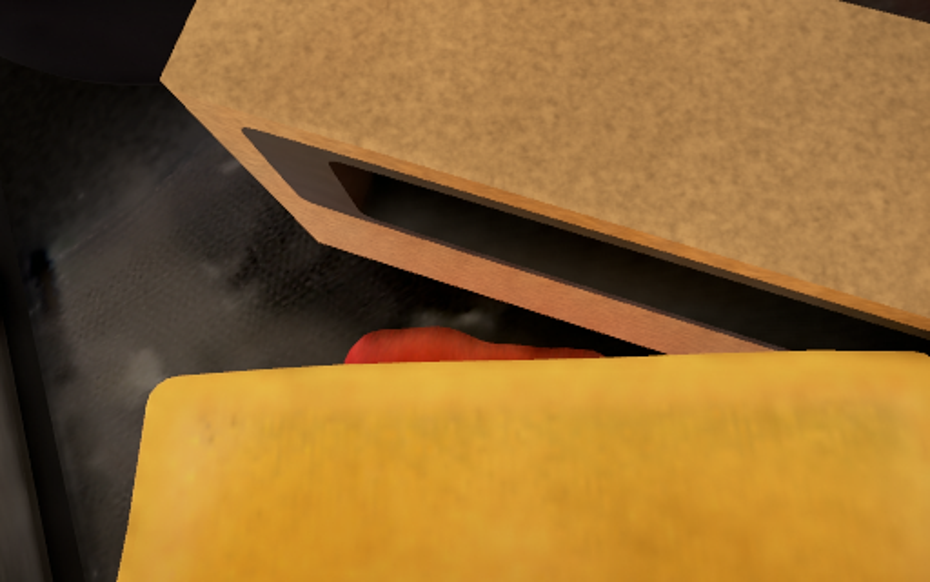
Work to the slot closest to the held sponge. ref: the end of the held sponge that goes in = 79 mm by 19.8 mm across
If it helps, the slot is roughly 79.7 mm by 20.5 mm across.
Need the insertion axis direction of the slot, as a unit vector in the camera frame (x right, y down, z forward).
[0.32, -0.93, 0.18]

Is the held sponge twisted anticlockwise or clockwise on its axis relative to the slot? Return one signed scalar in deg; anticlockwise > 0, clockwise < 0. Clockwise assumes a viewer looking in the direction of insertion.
5.1

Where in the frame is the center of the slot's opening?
(662, 288)

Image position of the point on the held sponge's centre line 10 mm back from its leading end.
(529, 471)

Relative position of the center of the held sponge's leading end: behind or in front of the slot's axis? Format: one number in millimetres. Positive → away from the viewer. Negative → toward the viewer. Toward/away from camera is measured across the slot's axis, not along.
-2.3

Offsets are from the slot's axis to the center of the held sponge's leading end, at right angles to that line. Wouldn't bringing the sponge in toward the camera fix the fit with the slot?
No

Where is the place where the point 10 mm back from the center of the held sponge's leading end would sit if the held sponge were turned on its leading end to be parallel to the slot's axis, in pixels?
(498, 467)

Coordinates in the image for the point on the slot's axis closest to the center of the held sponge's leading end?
(626, 414)

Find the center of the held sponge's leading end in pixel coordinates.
(525, 379)

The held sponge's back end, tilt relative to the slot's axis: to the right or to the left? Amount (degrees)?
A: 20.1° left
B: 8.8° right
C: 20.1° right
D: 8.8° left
C

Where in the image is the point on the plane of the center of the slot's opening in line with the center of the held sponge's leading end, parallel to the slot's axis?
(564, 255)

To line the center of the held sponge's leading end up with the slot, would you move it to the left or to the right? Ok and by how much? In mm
11.7 mm right

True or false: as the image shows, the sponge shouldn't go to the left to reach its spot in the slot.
True

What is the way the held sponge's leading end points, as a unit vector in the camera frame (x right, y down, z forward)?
[0.00, -0.92, 0.40]

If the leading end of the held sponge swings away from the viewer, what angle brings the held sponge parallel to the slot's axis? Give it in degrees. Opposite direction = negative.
-10.5

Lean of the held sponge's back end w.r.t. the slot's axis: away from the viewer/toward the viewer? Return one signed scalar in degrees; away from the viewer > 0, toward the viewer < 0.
-10.5
